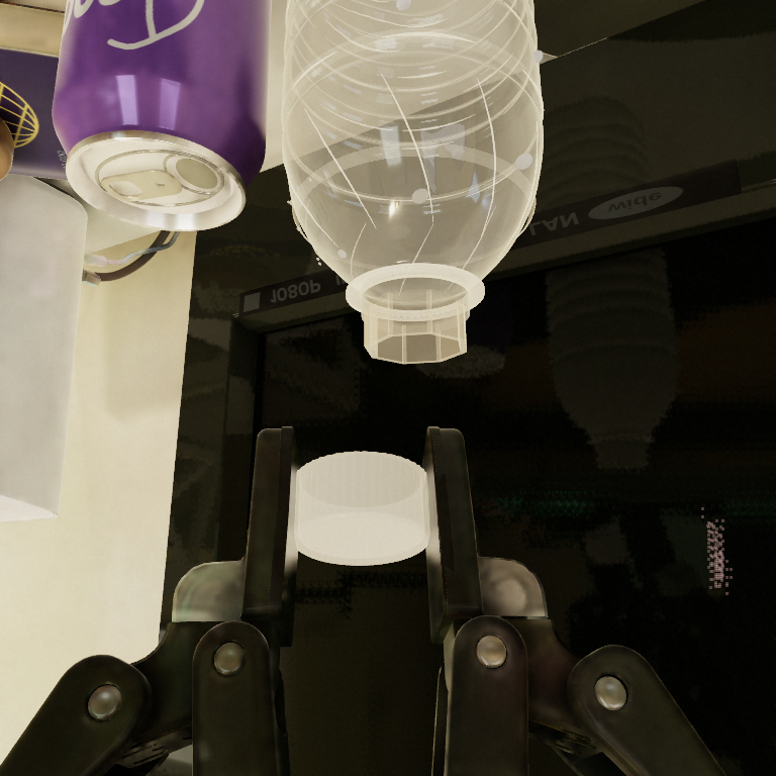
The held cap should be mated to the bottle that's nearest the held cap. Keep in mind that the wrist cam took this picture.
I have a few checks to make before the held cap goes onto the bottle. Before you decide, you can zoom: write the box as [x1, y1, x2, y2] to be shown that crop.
[210, 270, 550, 610]
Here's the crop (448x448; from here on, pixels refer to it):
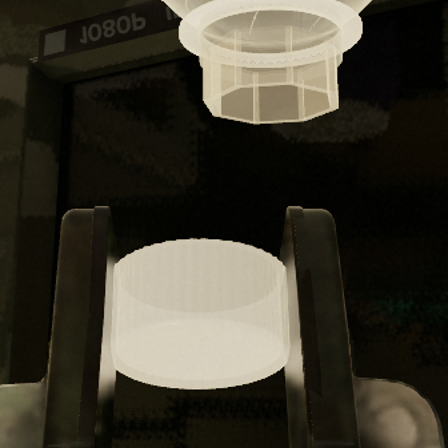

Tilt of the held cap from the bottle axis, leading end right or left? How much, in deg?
left, 1 deg

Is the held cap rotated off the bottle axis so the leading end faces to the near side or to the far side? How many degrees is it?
far side, 20 deg
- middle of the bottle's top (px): (272,104)
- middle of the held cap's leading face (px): (199,280)
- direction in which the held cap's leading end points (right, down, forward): [-0.02, -0.83, 0.56]
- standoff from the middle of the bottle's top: 30.1 mm
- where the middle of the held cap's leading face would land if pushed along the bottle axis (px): (199,104)
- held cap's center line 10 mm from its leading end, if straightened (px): (199,343)
